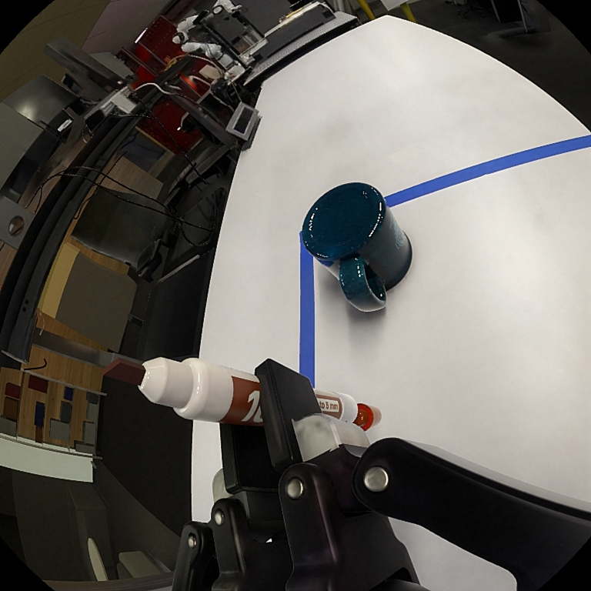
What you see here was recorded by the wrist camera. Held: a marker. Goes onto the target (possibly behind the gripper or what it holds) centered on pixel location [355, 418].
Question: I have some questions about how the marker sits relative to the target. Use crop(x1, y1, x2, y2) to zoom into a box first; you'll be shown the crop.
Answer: crop(320, 350, 420, 450)
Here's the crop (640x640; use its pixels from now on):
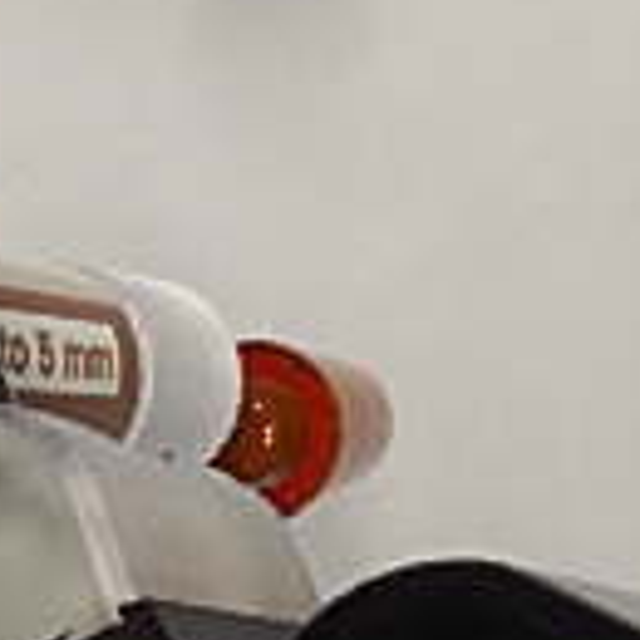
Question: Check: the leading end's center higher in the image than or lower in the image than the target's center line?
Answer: Higher
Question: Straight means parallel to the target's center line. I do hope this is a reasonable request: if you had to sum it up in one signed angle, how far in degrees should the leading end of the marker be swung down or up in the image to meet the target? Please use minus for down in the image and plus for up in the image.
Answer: +2°
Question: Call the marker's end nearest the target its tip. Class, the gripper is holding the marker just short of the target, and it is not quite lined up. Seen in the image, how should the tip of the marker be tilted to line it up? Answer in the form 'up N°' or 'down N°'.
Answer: up 2°
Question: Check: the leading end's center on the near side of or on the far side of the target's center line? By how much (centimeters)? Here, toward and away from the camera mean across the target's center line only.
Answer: 0.3 cm to the near side
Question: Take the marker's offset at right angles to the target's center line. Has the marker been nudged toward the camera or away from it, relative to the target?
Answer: Toward it
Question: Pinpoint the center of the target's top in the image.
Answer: (228, 436)
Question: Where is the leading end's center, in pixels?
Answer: (143, 386)
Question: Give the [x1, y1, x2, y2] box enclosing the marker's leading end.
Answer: [48, 280, 243, 492]
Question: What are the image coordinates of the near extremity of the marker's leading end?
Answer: (243, 378)
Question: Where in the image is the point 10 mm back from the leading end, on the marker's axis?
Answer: (84, 381)
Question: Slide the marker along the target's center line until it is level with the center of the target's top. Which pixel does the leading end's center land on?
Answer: (252, 382)
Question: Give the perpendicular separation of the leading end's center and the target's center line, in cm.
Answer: 0.6
